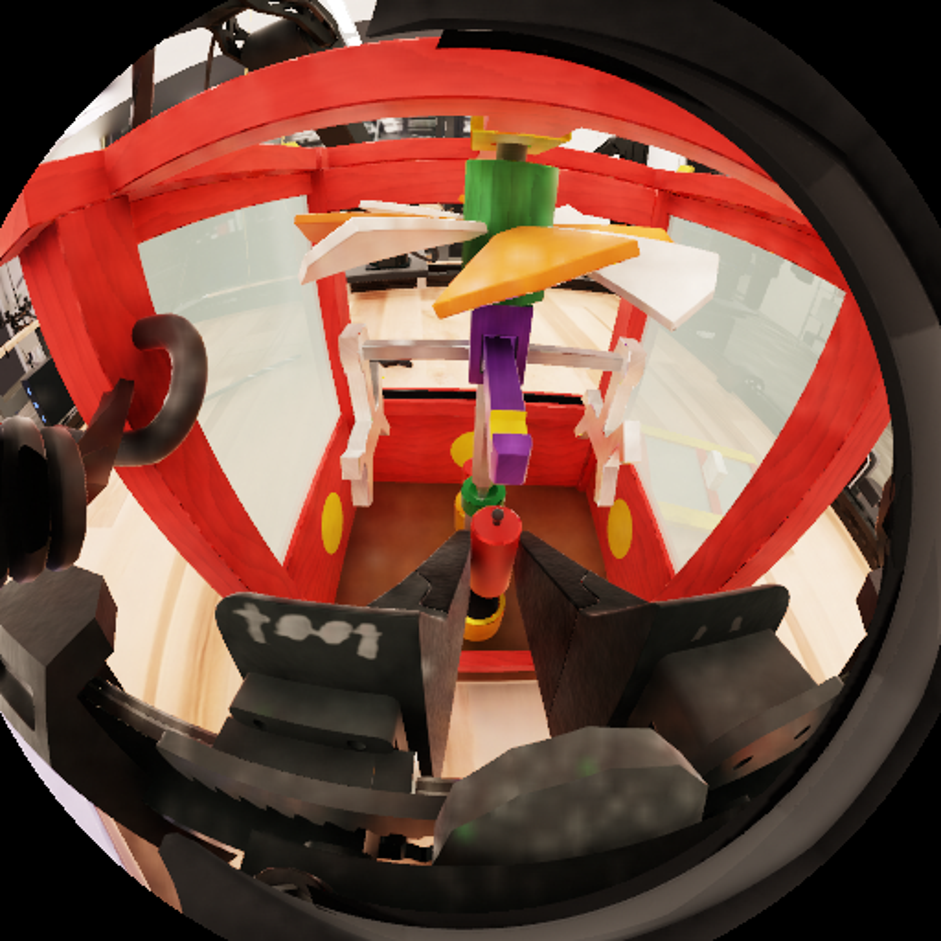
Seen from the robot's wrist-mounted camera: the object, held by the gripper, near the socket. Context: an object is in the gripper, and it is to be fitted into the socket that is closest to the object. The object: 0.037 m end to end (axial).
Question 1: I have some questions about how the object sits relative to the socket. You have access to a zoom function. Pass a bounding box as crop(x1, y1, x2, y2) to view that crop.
crop(380, 440, 570, 630)
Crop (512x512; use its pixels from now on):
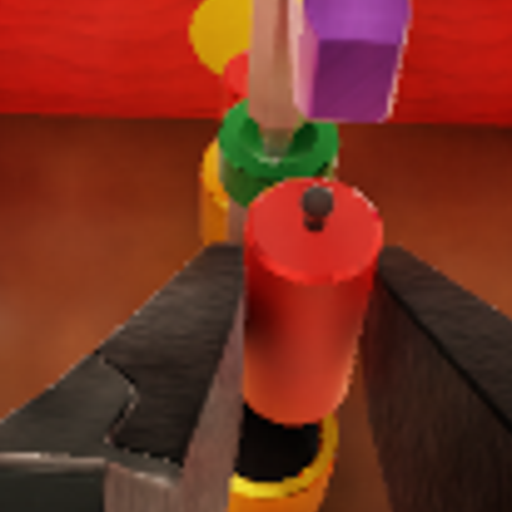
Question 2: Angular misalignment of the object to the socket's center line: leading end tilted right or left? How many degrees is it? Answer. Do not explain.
right, 1°
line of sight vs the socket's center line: 25°
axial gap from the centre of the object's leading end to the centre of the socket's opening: 13 mm
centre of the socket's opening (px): [265, 432]
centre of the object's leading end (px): [292, 378]
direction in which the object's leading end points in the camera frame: [-0.03, 0.73, 0.68]
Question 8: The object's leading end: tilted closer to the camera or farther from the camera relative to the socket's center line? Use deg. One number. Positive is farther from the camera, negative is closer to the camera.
-2
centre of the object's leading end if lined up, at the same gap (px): [271, 390]
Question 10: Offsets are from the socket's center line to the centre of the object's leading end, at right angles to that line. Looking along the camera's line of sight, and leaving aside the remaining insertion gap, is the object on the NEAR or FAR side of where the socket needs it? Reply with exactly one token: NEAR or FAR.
FAR
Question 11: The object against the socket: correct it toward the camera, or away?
toward the camera
